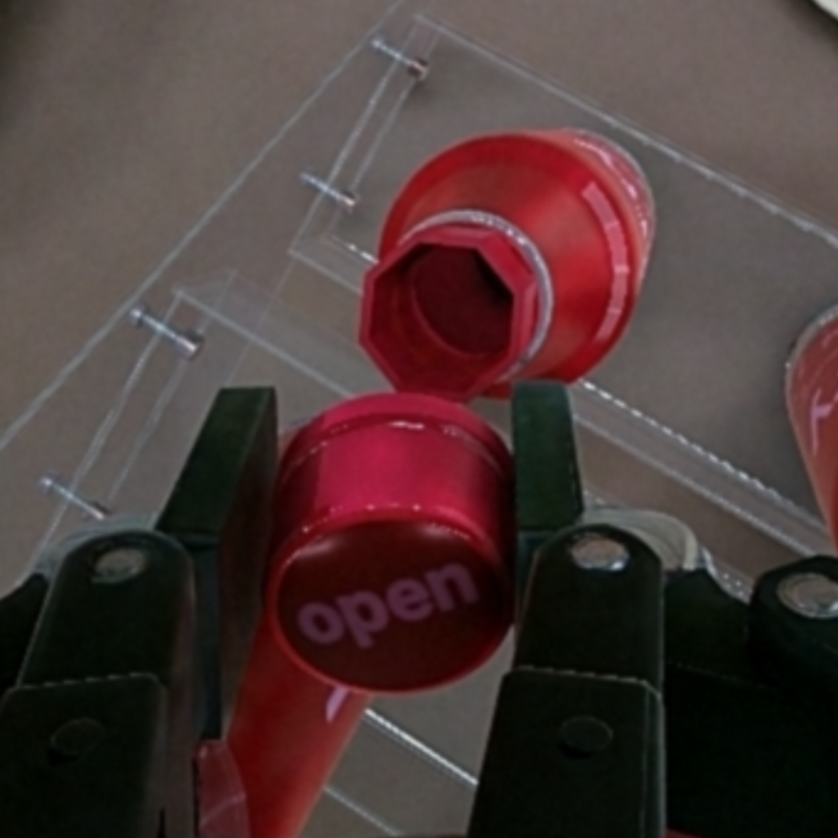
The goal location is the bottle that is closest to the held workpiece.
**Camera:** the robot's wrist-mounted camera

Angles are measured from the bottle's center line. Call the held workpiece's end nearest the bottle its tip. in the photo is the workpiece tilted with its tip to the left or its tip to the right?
left
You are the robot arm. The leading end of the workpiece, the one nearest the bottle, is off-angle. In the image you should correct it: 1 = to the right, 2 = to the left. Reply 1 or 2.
1
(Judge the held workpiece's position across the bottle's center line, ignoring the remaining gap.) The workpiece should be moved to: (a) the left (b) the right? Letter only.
b
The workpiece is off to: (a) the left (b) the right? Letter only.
a
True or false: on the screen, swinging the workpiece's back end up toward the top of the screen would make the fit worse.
False
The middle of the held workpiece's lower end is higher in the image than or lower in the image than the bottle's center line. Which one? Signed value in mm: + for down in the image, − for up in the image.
+17.8
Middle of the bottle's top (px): x=440, y=316
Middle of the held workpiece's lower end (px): x=398, y=491
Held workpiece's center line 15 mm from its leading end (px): x=391, y=590
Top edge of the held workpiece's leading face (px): x=395, y=391
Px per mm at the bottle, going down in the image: 7.4
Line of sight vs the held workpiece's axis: 42.4 degrees
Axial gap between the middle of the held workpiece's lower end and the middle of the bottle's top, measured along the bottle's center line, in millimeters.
Can't tell exactly from nearly end-on: probably 10 to 29 mm. A look from the side would help.
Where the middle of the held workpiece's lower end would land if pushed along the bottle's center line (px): x=431, y=450
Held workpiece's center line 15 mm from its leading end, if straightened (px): x=366, y=530
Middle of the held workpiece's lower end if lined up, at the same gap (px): x=408, y=340
